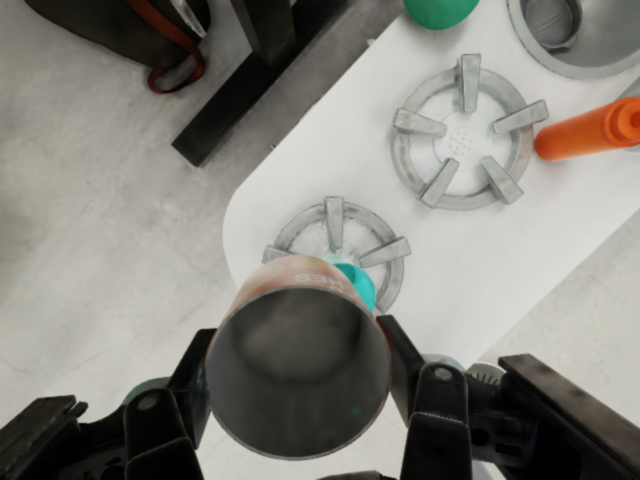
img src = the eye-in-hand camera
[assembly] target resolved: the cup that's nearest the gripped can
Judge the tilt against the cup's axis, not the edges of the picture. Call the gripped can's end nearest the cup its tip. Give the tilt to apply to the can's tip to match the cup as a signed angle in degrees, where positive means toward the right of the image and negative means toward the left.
+4°

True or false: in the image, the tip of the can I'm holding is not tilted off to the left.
False

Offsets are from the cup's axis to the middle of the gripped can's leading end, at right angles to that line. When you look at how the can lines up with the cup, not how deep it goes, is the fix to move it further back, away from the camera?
Yes

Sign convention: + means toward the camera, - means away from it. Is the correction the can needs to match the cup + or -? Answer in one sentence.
The correction is -.

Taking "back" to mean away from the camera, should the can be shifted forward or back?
back

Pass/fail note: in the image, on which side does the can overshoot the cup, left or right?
Left
